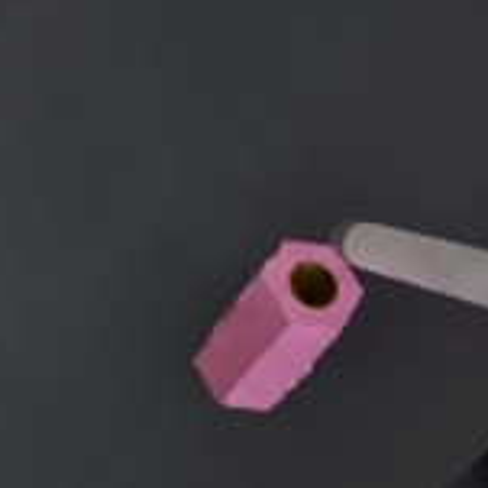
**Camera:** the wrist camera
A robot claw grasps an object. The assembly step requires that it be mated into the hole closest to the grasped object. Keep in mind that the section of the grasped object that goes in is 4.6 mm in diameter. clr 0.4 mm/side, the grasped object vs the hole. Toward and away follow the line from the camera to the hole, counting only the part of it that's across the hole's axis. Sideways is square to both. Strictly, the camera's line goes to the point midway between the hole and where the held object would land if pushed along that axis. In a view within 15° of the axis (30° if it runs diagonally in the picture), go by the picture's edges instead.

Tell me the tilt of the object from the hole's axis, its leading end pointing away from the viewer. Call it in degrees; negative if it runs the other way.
28.2
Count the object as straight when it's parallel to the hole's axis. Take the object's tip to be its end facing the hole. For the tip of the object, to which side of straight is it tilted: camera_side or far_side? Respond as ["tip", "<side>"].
["tip", "far_side"]
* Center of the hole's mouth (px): (313, 285)
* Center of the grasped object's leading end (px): (336, 237)
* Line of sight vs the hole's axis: 32.8°
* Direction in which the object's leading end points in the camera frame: [-0.06, 0.01, 1.00]
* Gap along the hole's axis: 11.5 mm
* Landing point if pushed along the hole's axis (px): (298, 281)
